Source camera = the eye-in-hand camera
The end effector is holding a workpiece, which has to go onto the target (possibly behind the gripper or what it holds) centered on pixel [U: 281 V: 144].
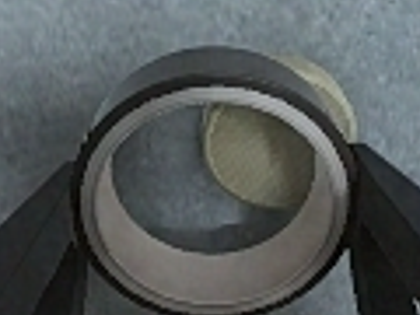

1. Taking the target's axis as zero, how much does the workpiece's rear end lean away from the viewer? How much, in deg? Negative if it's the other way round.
-1.2

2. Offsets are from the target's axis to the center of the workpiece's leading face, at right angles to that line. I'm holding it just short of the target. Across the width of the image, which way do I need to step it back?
To the right.

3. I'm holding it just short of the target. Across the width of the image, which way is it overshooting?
To the left.

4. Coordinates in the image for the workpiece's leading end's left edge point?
x=88, y=185

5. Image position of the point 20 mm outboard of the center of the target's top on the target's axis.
x=295, y=191

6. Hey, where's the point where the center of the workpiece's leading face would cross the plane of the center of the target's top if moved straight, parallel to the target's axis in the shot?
x=212, y=147
